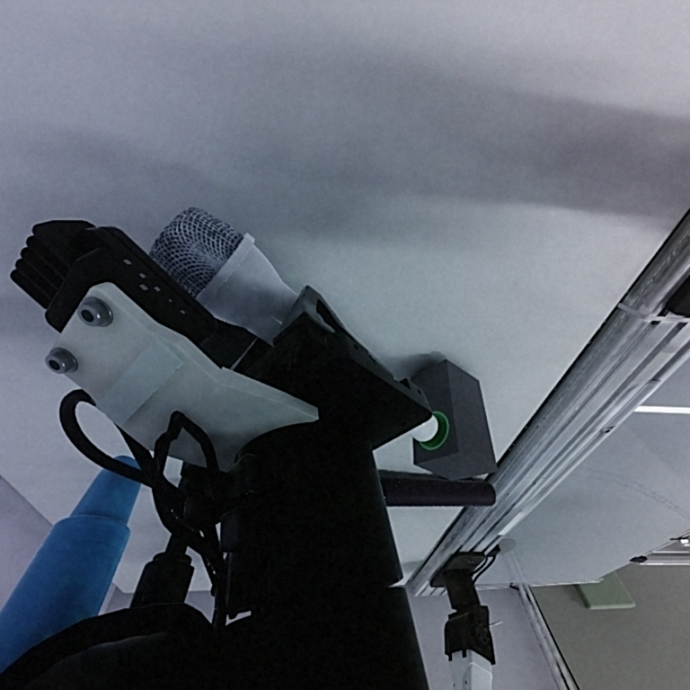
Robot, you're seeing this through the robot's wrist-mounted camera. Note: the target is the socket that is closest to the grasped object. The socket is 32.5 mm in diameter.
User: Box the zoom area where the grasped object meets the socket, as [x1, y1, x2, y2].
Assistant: [390, 390, 490, 490]
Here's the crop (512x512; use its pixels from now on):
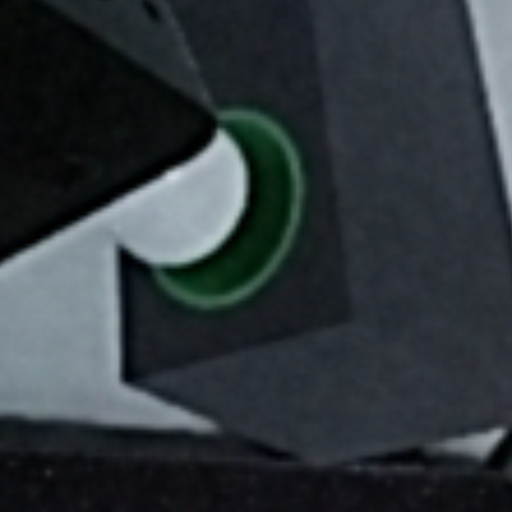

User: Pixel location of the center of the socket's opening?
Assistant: (218, 205)

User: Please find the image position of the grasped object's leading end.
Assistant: (182, 195)

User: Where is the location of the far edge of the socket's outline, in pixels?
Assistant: (160, 176)

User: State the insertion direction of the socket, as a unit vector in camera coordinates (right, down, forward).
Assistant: [0.80, 0.45, 0.40]

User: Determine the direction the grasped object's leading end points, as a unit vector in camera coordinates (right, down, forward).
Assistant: [0.68, 0.55, 0.48]

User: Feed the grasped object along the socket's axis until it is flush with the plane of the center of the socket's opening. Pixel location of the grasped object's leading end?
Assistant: (251, 230)

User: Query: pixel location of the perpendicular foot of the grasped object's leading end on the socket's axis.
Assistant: (151, 171)

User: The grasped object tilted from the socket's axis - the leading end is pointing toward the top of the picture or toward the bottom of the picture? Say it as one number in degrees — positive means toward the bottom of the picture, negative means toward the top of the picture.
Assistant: 7

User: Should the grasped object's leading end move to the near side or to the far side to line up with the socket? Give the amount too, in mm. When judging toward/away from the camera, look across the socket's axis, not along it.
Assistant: Far side, 9 mm

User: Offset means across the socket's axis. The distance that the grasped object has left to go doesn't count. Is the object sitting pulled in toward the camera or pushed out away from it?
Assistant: Pulled in toward the camera, 9 mm.
